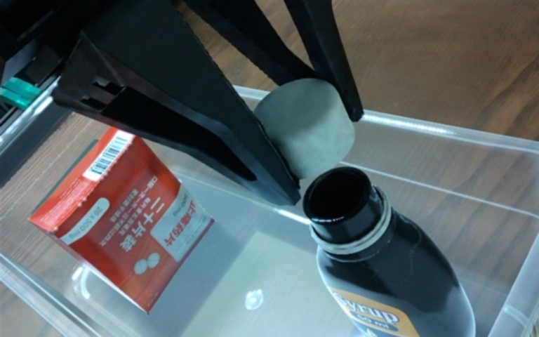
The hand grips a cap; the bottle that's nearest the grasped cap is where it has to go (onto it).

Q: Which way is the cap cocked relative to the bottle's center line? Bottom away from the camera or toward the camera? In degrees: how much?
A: 1 degree toward
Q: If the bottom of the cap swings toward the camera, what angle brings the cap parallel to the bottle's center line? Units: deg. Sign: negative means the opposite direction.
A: -1
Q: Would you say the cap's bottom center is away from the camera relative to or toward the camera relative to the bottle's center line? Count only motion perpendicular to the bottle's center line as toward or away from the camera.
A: Away
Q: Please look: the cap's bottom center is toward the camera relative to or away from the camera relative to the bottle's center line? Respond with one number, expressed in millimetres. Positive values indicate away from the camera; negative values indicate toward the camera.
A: +4.3
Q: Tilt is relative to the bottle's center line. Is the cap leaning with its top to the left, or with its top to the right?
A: Top to the right
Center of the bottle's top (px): [335, 194]
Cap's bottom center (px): [309, 145]
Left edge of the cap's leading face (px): [268, 167]
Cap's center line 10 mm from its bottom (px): [298, 122]
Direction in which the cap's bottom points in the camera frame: [0.39, 0.67, 0.63]
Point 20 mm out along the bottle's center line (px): [311, 156]
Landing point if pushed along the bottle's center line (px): [333, 184]
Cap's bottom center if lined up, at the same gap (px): [311, 154]
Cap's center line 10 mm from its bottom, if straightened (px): [296, 123]
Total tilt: 4 degrees
